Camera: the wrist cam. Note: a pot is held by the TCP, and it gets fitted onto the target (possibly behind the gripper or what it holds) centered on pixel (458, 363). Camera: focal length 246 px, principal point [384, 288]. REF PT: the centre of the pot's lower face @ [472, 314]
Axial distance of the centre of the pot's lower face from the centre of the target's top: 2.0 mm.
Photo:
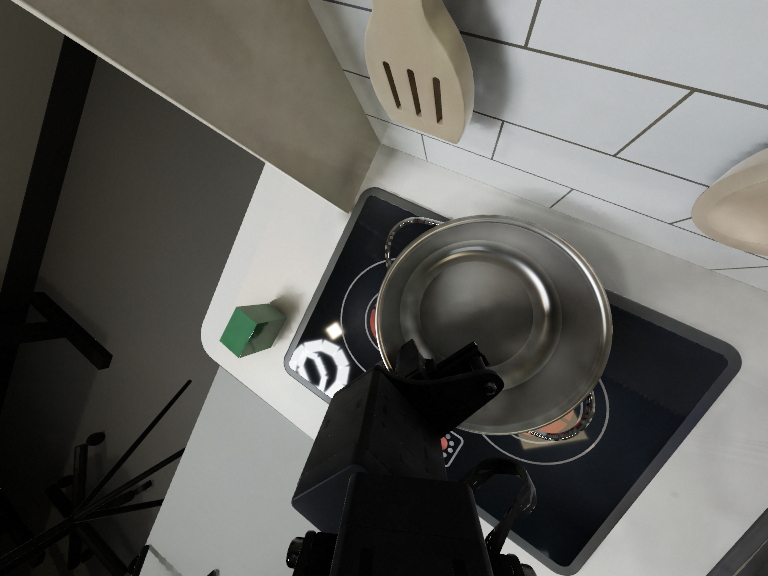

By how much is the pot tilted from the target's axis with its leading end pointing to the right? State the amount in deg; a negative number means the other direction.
0
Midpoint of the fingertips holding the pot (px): [403, 359]
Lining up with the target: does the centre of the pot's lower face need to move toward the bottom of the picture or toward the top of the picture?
Down
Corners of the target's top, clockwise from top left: [369, 192], [733, 359], [566, 571], [286, 365]
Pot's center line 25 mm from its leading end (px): [475, 318]
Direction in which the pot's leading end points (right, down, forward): [0.28, 0.00, 0.96]
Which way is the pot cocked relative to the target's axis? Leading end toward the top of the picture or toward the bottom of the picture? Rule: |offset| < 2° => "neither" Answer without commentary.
neither
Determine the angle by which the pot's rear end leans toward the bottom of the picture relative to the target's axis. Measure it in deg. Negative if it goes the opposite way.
-1
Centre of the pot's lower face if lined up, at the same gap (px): [458, 364]
